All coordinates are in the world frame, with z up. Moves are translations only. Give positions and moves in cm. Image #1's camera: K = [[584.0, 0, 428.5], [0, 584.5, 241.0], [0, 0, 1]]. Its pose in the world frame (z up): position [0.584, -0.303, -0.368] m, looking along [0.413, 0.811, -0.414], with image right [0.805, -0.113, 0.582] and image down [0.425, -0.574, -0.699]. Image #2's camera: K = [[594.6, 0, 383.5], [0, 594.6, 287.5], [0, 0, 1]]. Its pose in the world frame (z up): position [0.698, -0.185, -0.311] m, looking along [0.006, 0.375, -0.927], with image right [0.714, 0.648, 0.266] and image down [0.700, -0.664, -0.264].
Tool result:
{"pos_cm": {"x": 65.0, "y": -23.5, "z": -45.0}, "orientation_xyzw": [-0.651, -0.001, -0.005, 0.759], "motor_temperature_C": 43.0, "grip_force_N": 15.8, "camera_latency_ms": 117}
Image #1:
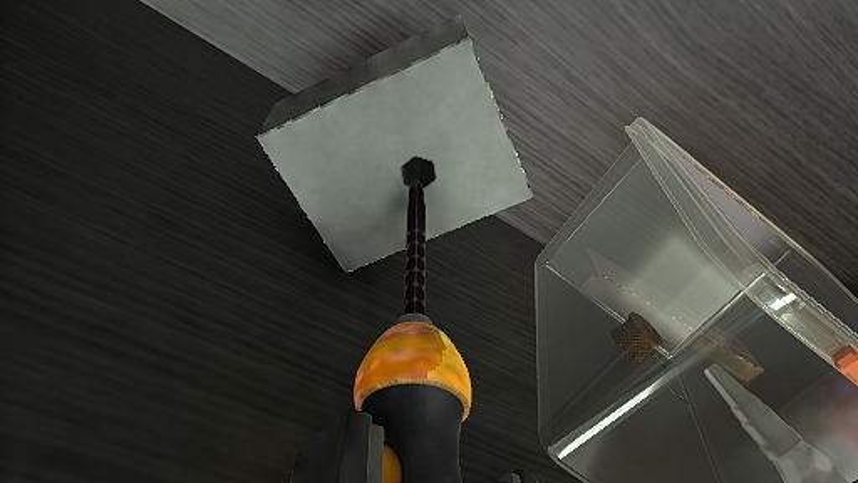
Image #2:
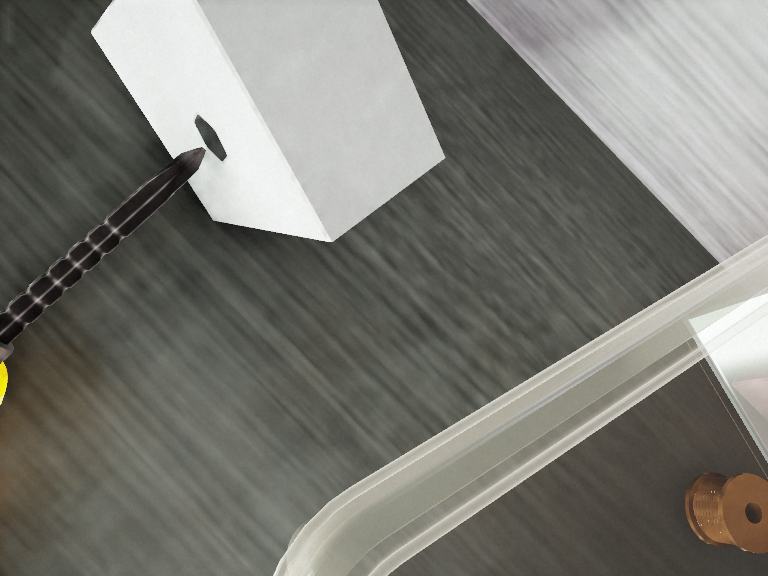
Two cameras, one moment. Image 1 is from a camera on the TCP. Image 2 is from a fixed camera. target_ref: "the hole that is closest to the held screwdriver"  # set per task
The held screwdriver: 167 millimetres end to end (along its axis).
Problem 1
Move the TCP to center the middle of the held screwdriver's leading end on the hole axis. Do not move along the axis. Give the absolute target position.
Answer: {"x": 65.0, "y": -23.5, "z": -44.8}
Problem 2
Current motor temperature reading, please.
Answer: 43.0 C
